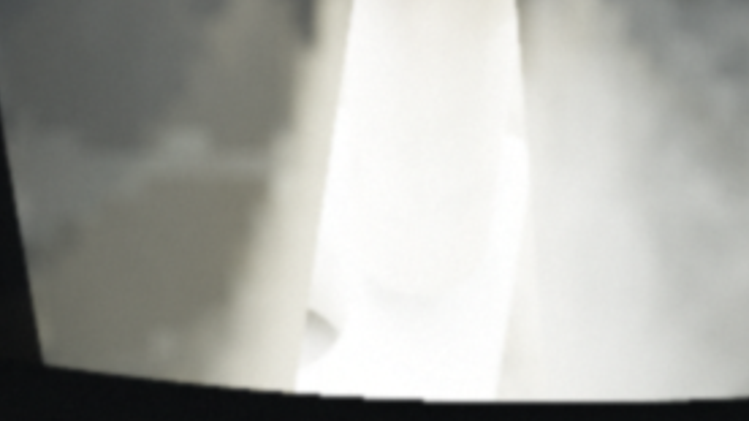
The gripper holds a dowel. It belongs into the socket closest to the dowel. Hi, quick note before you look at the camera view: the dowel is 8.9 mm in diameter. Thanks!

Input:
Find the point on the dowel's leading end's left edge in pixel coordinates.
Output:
(349, 232)
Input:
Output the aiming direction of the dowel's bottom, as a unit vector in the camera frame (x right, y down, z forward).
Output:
[-0.01, 0.48, 0.88]
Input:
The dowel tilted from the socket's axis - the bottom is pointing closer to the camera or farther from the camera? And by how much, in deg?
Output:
0.7° closer
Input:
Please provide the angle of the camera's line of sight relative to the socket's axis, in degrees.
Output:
21.1
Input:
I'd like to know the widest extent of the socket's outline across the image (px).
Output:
162
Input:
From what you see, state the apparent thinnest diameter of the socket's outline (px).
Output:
150
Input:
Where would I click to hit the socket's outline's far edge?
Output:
(273, 220)
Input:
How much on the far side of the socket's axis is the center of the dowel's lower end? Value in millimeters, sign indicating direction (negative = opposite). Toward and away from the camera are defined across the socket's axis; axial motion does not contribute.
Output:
2.8
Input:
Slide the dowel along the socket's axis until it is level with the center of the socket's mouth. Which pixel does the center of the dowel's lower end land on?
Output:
(418, 252)
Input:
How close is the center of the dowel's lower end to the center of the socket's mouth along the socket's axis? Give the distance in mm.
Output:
3.6 mm
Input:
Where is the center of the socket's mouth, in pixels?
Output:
(272, 295)
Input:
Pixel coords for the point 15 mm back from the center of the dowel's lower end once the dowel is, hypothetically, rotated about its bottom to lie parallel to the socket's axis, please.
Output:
(427, 129)
